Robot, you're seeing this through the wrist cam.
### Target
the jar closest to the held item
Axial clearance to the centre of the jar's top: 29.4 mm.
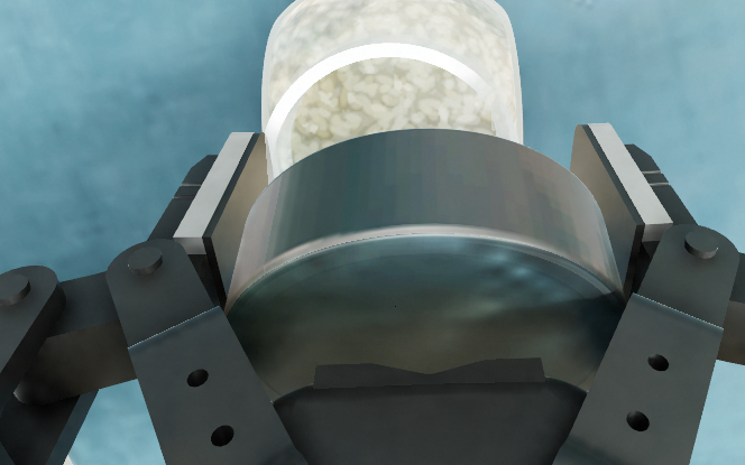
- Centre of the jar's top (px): (391, 174)
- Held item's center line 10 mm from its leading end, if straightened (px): (426, 282)
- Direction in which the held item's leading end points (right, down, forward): [-0.02, -0.66, 0.75]
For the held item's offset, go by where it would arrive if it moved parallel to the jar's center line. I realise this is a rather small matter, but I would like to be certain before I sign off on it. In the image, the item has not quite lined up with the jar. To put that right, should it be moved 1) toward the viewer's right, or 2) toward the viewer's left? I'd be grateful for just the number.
2
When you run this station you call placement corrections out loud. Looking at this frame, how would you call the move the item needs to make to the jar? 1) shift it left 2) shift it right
1
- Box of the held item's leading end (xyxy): [244, 126, 604, 343]
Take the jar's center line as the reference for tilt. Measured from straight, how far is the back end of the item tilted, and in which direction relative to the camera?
28°, away from the camera
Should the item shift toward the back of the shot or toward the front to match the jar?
Toward the front
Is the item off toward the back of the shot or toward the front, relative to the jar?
Toward the back
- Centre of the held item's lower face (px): (425, 255)
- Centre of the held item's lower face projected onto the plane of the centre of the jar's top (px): (423, 198)
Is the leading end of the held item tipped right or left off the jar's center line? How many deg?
1 deg left
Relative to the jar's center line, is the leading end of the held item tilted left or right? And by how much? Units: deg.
1 deg left
